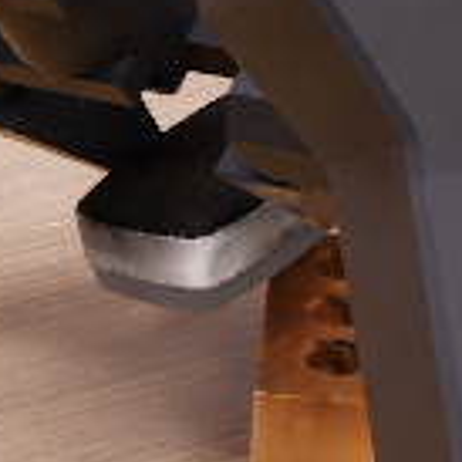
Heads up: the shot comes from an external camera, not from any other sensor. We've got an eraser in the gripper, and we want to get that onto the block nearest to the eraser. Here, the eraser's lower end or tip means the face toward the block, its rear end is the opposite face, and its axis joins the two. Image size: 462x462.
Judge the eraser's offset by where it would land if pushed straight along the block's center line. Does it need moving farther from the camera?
No.
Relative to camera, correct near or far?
Near
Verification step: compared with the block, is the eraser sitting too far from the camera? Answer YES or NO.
YES
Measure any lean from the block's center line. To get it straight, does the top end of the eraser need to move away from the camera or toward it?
Toward
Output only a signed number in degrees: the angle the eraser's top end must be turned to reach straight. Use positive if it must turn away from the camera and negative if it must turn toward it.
-2
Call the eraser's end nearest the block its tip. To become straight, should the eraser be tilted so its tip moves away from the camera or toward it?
It should be tilted so its tip moves away from the camera.
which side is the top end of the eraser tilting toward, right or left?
left
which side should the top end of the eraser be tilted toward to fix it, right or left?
right
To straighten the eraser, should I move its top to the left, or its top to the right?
Top to the right
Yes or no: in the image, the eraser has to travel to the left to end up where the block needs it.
No
